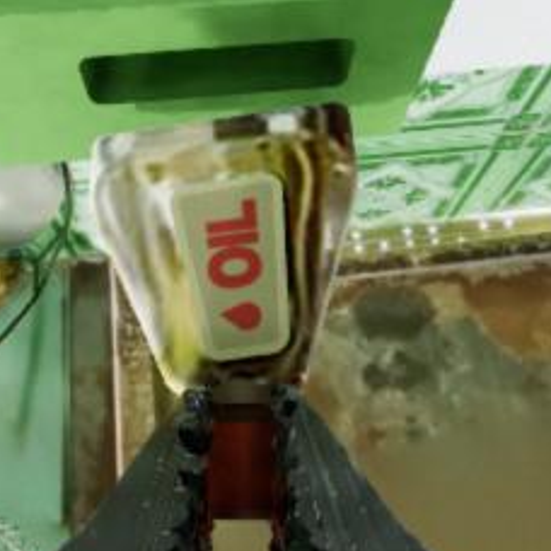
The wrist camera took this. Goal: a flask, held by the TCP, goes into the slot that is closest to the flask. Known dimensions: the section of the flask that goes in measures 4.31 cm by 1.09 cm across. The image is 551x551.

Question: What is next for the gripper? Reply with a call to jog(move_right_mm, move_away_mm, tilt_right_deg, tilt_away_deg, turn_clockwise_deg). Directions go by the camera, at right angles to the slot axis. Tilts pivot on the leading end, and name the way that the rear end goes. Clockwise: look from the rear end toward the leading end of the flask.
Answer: jog(0.5, -0.5, 1, 1, 9)

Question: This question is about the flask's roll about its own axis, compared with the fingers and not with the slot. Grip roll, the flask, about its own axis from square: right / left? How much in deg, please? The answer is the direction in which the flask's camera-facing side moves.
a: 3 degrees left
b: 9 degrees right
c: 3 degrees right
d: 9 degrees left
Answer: d
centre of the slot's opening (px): [219, 72]
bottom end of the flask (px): [221, 130]
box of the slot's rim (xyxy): [74, 36, 357, 106]
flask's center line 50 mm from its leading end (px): [248, 440]
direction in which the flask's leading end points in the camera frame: [-0.09, -0.91, 0.41]
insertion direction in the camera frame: [-0.11, -0.91, 0.40]

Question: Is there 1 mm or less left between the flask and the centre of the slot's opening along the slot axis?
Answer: no
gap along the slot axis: 11.2 mm
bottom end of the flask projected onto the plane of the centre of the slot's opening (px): [216, 74]
